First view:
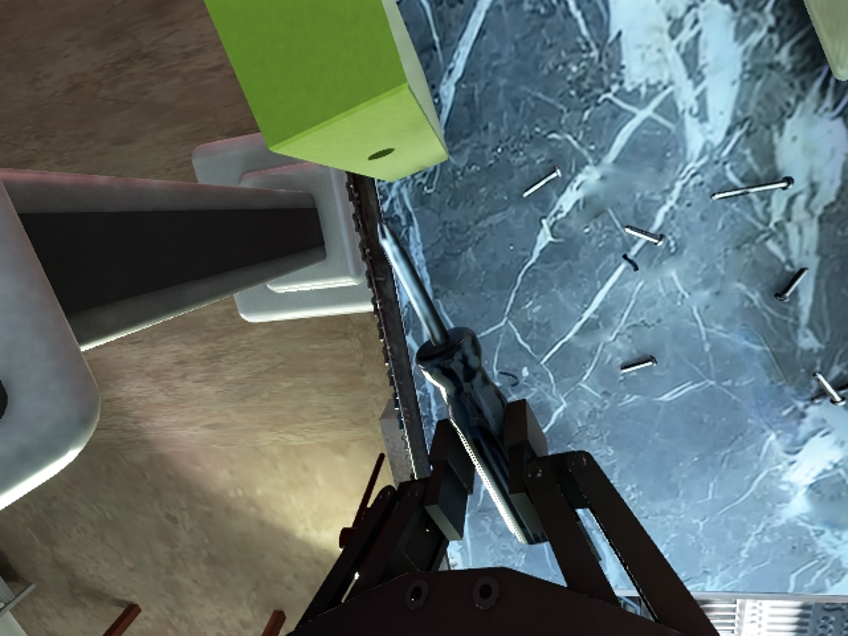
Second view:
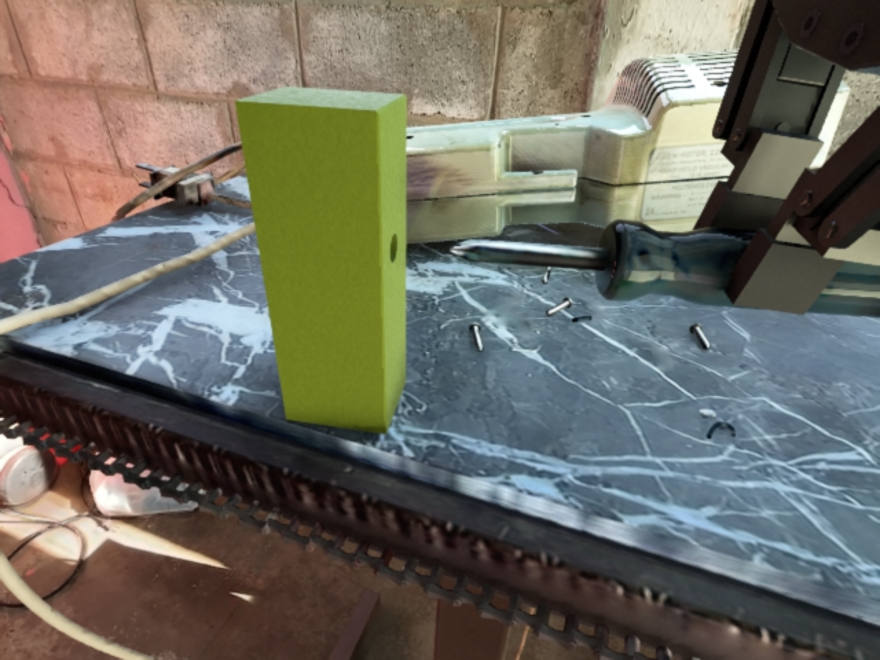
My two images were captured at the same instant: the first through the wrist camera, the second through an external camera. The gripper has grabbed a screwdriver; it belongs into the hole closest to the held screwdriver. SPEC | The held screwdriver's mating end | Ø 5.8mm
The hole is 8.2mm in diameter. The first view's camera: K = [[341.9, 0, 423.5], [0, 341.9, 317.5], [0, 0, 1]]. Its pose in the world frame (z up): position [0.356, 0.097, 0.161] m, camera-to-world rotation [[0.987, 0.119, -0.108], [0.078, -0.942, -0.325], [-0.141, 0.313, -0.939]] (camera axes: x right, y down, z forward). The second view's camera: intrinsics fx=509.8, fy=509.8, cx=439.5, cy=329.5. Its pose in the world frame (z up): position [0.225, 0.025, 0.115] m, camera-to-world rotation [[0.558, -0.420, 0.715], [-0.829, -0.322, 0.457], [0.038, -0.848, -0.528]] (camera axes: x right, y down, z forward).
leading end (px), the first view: (379, 221)
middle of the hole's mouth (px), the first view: (381, 154)
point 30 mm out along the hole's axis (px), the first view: (417, 257)
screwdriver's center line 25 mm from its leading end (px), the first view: (419, 298)
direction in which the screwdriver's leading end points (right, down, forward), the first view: [-0.45, -0.86, -0.24]
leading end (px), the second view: (449, 248)
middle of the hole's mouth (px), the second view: (393, 248)
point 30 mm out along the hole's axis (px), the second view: (501, 259)
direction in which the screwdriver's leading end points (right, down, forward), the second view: [-1.00, -0.07, 0.00]
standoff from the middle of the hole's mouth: 16.6 mm
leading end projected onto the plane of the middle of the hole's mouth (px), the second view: (387, 242)
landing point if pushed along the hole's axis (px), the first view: (356, 161)
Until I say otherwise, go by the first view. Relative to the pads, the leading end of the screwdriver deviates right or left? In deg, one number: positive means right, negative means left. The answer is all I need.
0
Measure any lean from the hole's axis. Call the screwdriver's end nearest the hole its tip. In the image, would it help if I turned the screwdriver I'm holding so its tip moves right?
Yes
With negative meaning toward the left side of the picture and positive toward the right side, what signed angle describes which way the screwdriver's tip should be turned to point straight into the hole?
+7°
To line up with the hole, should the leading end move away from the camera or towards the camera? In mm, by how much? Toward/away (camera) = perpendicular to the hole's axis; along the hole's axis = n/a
2.6 mm away
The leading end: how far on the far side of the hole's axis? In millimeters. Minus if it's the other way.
-2.6
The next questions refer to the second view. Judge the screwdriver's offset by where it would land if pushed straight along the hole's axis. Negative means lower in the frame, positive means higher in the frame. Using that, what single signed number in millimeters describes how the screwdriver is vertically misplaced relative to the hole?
+1.4 mm
